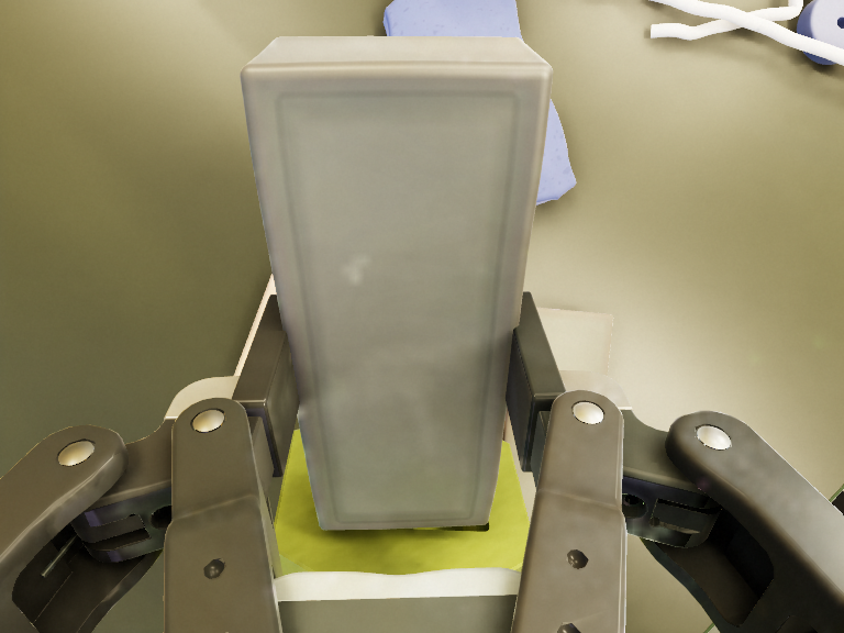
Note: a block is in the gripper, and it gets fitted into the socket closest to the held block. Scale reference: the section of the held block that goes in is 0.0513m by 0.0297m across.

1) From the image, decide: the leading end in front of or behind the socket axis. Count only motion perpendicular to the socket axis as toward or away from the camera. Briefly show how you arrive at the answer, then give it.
Leading end at (404, 489), socket at (405, 487)
Gap along the axis ≈ 8.8 mm
Pushed straight in, it lands at (401, 506)
Its miss has a component of 19.9 px toward the viewer
Scale that way ≈ 2.48 px/mm
Offset = 19.9 / 2.48 = 8.0 mm
Answer: In front

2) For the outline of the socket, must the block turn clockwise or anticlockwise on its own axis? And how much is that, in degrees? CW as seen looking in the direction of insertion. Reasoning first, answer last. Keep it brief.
Across its leading end, its midline runs from (325, 490) to (482, 487)
Matched to the socket, that would run from (325, 491) to (482, 486)
So it's rolled about 1° clockwise
Answer: 1° anticlockwise

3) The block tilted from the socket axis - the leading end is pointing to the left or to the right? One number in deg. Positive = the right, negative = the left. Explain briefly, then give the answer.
Leading end at (404, 489)
50 mm back along its center line: (402, 370)
If it were straight, that would be at (425, 365)
The difference has a component of 21.7 px to the left
At about 3.79 px/mm, that's 21.7 / 3.79 = 5.7 mm
Its back end leans asin(5.7 / 50) = 7° that way, so its leading end points to the right
Answer: +7

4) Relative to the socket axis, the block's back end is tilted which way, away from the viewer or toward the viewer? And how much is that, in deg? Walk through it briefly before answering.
If it were straight, the block would be seen about 40° from end-on
It's seen about 36° from end-on
Its back end leans 40 - 36 = 4° toward the viewer, so its leading end points away from the viewer
Answer: 4° toward
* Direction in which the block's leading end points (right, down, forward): [-0.01, 0.81, 0.59]
